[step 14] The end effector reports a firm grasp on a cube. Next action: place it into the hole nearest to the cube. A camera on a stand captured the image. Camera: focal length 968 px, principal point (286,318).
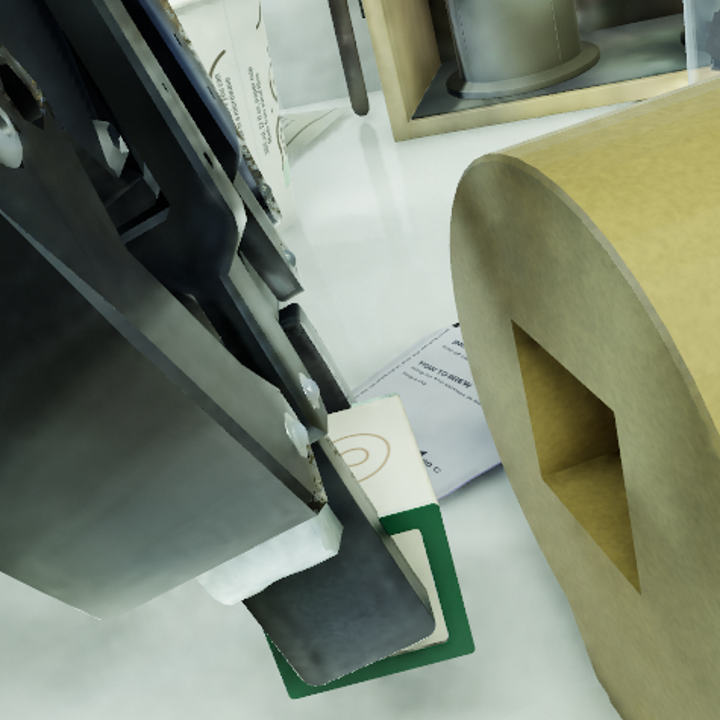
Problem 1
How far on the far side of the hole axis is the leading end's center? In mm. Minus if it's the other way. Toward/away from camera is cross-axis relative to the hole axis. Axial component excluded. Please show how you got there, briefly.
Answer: Leading end at (436,516), hole at (572,450)
Gap along the axis ≈ 23.8 mm
Pushed straight in, it lands at (573,465)
Its miss has a component of 5.5 px to the far side
Scale that way ≈ 1.89 px/mm
Offset = 5.5 / 1.89 = 2.9 mm
So: 2.9
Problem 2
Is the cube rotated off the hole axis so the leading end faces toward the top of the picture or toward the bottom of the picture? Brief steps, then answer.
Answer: Leading end at (436,516)
10 mm back along its center line: (375,532)
If it were straight, that would be at (377,537)
The difference has a component of 5.7 px toward the top of the picture
At about 6.47 px/mm, that's 5.7 / 6.47 = 0.9 mm
Its rear end leans asin(0.9 / 10) = 5° that way, so its leading end points toward the bottom of the picture
So: Down
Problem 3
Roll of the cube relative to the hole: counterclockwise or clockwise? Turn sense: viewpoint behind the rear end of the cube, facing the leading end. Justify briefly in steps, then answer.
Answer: Across its leading end, its midline runs from (416,441) to (453,584)
Matched to the hole, that would run from (416,439) to (454,586)
So it's rolled about 2° clockwise
So: Clockwise
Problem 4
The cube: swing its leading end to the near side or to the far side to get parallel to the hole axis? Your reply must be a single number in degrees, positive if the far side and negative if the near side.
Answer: 6
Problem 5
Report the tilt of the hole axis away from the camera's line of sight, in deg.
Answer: 73 degrees
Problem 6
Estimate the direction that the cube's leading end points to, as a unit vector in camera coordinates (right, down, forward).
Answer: [0.96, -0.27, -0.05]
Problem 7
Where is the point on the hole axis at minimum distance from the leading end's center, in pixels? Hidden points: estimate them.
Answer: (433,501)
